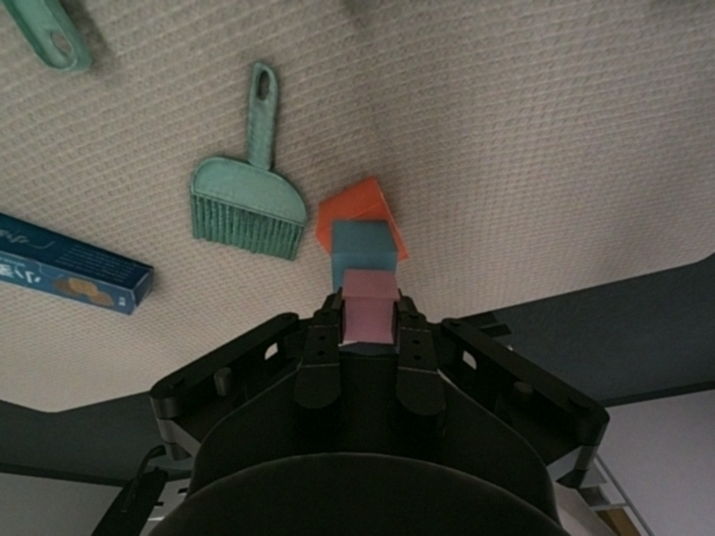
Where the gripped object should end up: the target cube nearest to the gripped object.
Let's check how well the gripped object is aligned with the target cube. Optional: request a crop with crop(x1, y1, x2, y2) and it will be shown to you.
crop(280, 220, 430, 370)
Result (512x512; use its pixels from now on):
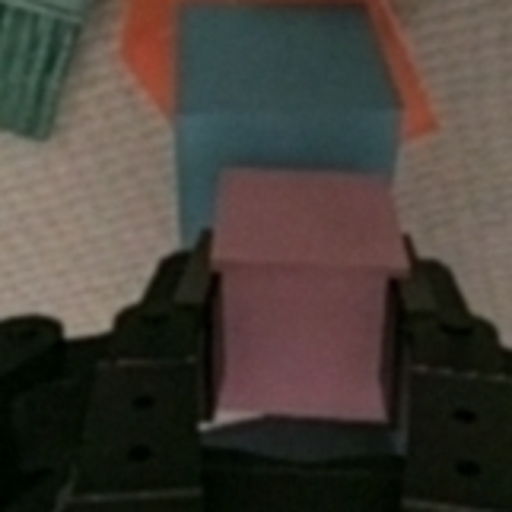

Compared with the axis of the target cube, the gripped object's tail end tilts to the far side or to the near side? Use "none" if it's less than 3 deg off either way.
near side

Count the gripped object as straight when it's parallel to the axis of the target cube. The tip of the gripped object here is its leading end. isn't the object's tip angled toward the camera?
no

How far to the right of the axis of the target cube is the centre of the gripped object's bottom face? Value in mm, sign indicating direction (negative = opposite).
3

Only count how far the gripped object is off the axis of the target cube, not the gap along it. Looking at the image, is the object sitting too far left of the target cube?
No

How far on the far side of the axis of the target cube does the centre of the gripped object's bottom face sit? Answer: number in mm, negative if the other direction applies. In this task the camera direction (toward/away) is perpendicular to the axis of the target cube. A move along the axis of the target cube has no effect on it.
0

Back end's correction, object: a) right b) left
a

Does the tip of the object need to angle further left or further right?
Further left

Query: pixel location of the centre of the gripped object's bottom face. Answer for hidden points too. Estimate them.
[303, 241]

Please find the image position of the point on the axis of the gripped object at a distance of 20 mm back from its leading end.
[302, 295]

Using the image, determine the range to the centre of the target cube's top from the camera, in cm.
18.3 cm

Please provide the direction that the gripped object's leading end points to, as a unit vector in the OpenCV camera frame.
[0.06, -0.44, 0.90]

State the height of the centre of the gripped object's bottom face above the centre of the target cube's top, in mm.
15

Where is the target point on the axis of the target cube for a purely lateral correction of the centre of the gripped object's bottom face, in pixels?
[291, 243]

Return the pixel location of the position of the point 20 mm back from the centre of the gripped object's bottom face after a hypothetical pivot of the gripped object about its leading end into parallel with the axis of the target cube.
[314, 313]

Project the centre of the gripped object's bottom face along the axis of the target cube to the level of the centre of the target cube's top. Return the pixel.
[296, 195]

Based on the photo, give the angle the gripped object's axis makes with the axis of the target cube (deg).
16
